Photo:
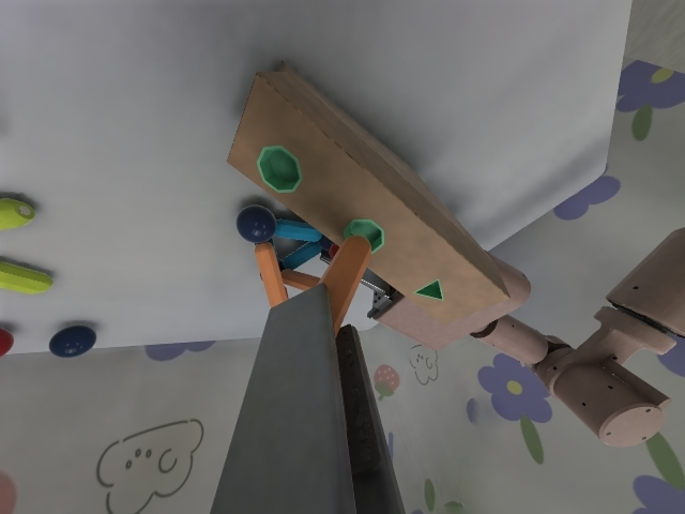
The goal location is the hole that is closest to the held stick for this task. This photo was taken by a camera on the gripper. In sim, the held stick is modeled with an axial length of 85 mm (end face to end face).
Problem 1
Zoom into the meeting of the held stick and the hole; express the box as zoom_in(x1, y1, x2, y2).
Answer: zoom_in(290, 200, 410, 320)
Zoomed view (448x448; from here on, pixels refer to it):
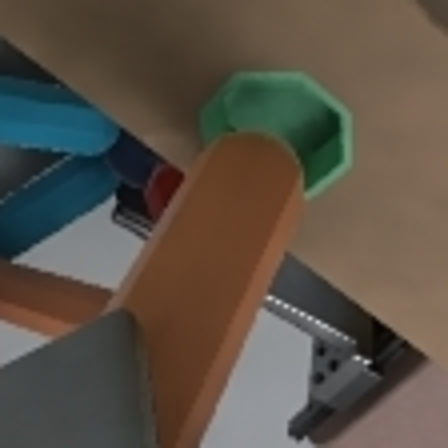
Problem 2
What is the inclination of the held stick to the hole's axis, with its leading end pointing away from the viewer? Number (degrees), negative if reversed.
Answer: -5
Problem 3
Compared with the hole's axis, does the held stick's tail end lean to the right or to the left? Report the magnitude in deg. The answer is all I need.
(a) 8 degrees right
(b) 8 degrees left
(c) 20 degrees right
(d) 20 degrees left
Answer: b
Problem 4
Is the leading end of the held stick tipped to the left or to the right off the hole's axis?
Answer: Right
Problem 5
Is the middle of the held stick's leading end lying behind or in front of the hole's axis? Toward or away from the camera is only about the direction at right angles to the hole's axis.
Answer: Behind
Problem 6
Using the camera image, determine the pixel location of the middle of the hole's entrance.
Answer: [275, 138]
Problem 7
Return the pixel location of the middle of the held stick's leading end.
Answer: [263, 157]
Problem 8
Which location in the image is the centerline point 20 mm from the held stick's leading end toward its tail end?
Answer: [221, 238]
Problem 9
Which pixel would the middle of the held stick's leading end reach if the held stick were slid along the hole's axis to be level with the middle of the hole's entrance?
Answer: [266, 147]
